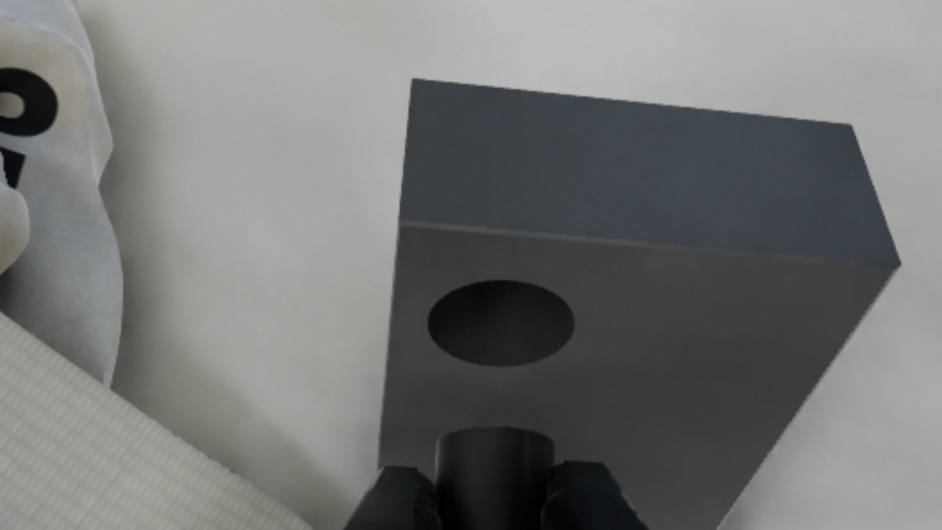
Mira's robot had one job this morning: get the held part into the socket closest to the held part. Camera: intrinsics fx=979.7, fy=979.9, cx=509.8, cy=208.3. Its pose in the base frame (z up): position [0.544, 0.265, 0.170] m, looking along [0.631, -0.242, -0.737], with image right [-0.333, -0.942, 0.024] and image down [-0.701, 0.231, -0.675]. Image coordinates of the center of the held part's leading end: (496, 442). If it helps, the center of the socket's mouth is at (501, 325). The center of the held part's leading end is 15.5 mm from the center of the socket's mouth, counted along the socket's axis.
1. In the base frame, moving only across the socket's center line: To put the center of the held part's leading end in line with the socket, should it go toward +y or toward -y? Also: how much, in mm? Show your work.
Move to the right ≈ 0.6 mm, along [-0.33, -0.94, 0.02]
Move away from the viewer ≈ -2.6 mm, along [0.00, -0.01, -1.00]
y: 0.6 × -0.94 + -2.6 × -0.01 = -0.5 mm
Answer: -y, 0.5 mm

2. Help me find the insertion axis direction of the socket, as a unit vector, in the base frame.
[0.95, -0.33, 0.00]

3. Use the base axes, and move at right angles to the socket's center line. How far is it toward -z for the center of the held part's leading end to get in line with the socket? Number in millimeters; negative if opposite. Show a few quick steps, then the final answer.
Move to the right ≈ 0.6 mm, along [-0.33, -0.94, 0.02]
Move away from the viewer ≈ -2.6 mm, along [0.00, -0.01, -1.00]
z: 0.6 × 0.02 + -2.6 × -1.0 = 2.6 mm
Answer: -2.6

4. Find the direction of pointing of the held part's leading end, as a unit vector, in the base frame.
[0.91, -0.33, 0.24]

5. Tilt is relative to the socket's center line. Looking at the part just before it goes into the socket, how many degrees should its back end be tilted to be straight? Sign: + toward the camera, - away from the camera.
+14°

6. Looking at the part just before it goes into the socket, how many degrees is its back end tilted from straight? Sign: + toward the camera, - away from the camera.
-14°

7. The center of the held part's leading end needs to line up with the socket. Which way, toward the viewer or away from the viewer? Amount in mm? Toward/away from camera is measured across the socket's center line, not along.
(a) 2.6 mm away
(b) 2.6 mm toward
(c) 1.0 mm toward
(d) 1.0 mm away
b

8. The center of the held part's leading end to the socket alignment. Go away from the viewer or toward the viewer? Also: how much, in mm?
toward, 2.6 mm

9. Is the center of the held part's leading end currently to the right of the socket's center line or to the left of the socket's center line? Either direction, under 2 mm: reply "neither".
neither
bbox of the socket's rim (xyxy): [427, 280, 574, 366]
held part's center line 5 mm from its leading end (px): (495, 483)
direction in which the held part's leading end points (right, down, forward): [0.01, -0.88, 0.48]
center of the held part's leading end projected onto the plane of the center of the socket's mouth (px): (496, 337)
